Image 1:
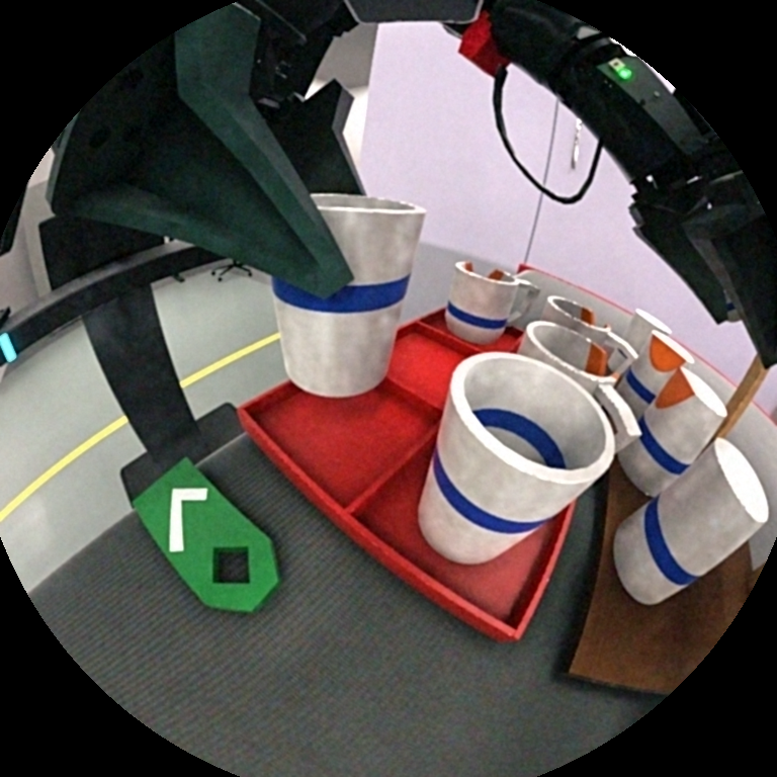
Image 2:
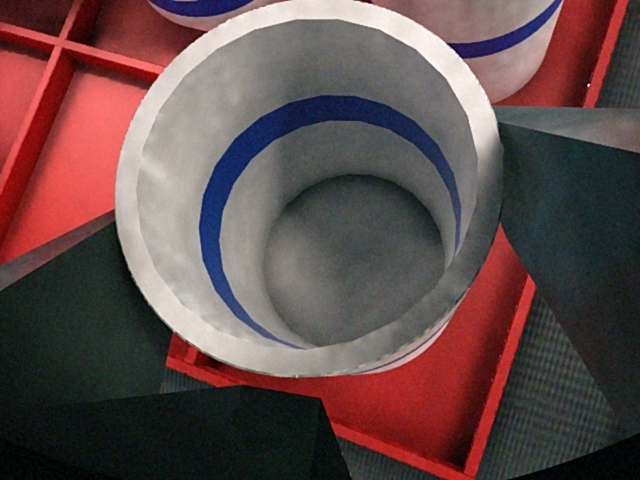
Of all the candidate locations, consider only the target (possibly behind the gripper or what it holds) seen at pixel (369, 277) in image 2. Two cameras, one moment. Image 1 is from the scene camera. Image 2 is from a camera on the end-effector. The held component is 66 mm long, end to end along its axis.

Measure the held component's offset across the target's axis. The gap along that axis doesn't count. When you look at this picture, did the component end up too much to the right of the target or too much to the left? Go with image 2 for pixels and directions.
right

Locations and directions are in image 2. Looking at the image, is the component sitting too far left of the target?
No

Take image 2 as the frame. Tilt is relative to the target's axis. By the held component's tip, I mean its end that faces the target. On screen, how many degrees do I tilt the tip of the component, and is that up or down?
2°, up

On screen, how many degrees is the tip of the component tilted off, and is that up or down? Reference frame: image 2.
2°, down

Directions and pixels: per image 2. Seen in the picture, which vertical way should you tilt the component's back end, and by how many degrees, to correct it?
Down, 2°

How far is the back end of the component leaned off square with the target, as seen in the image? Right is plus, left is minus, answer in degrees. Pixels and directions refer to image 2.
3°

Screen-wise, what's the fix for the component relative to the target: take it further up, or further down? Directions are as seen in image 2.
Take it further up on the screen.

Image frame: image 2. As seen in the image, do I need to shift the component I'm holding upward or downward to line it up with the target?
upward

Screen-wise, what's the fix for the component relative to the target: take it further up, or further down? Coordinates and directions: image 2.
Take it further up on the screen.
